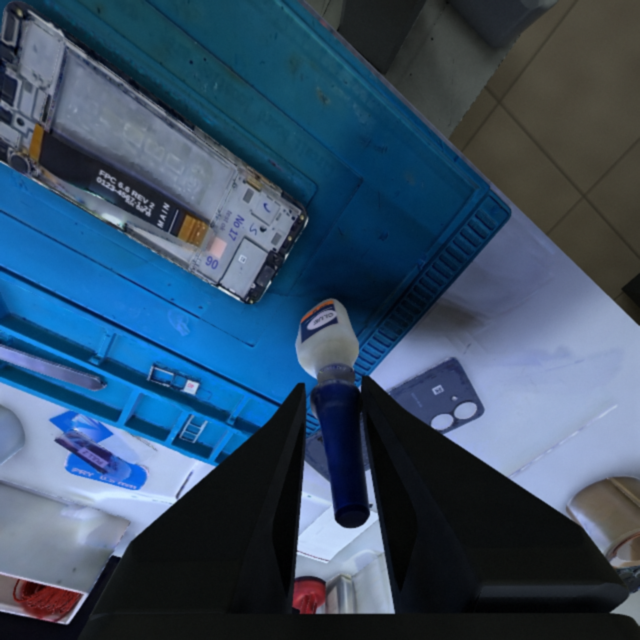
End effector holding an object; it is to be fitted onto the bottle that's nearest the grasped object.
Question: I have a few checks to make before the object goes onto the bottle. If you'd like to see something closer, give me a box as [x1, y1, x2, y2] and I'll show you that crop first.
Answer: [190, 340, 430, 580]
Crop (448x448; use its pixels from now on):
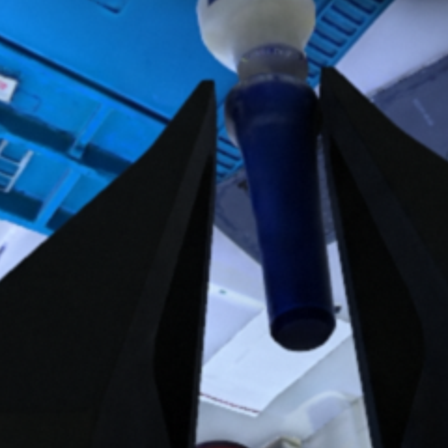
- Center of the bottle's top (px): [272, 71]
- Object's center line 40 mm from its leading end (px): [297, 277]
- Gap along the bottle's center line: 7.2 mm

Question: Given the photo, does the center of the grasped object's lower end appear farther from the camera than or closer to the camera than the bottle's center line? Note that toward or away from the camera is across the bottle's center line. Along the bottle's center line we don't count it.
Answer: Farther
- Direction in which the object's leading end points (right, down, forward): [-0.05, -0.40, 0.91]
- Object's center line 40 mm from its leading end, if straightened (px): [292, 276]
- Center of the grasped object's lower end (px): [271, 107]

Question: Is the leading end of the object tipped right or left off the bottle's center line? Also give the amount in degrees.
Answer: Left, 1.1 degrees
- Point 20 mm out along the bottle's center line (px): [281, 130]
